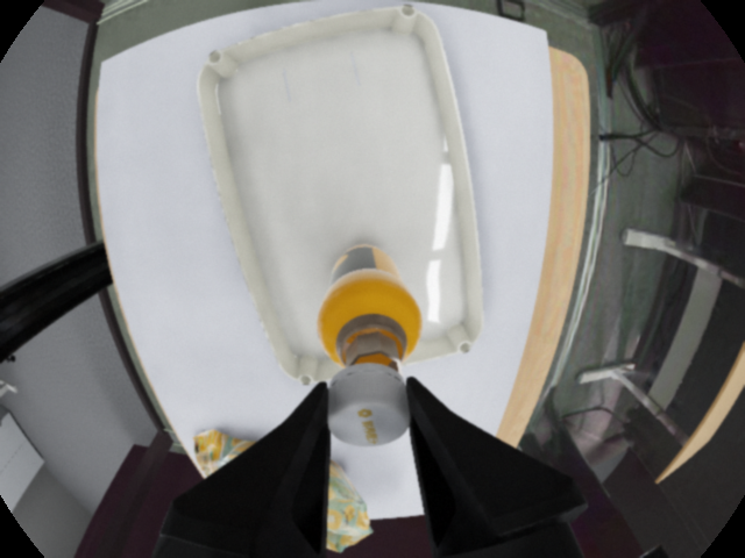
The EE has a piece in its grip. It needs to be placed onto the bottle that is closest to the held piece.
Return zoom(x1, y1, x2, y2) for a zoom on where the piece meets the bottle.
zoom(290, 310, 440, 460)
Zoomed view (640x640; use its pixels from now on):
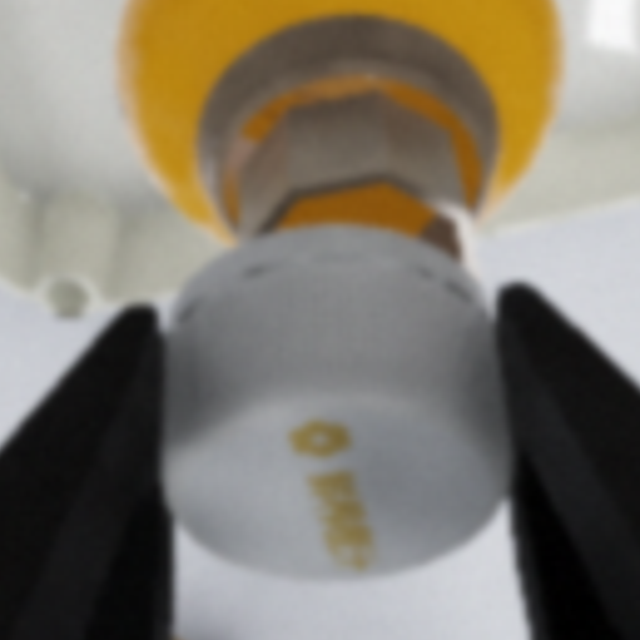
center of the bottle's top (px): [361, 272]
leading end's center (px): [329, 338]
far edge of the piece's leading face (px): [340, 433]
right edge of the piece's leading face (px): [493, 324]
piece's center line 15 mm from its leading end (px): [336, 464]
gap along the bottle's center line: 12.1 mm
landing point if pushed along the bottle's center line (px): [324, 261]
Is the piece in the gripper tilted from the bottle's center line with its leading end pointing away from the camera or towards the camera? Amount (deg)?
towards, 7°
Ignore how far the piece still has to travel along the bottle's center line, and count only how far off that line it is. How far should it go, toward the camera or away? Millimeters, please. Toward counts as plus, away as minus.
-1.9 mm
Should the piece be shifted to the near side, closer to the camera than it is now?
No
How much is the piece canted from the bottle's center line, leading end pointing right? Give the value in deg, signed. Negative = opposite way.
1
